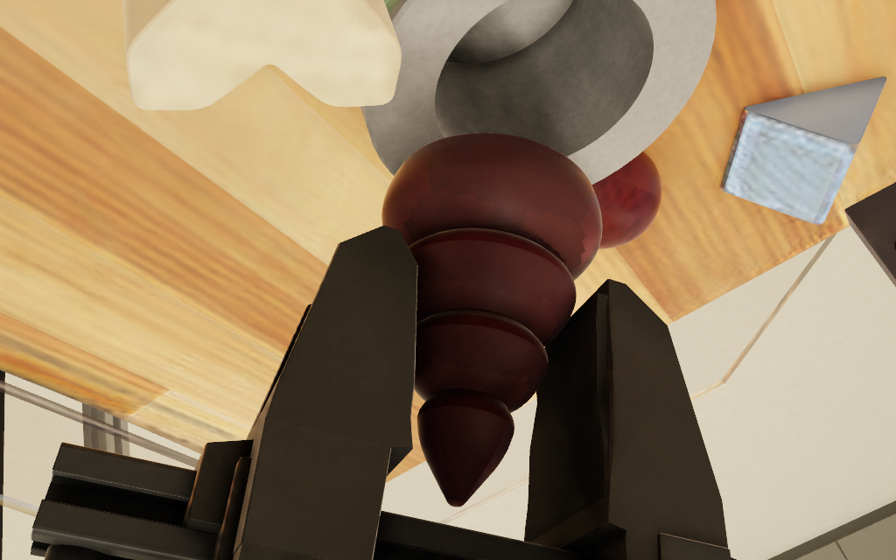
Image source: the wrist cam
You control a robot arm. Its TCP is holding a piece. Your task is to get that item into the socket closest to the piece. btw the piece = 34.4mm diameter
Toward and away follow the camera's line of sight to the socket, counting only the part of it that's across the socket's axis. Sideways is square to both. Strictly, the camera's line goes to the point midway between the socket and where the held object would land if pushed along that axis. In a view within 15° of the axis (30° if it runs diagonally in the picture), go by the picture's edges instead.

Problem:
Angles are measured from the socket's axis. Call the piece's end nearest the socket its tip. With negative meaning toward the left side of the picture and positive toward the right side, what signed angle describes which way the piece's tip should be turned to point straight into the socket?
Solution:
-24.2°

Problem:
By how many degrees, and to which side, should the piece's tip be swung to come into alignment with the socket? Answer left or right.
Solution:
24.2 degrees, left
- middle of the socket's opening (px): (545, 83)
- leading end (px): (495, 187)
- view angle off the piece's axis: 53.4°
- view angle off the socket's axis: 45.0°

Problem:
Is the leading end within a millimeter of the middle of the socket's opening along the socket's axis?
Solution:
no
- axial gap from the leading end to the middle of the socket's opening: 16.3 mm
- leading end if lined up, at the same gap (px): (579, 148)
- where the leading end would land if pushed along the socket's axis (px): (467, 121)
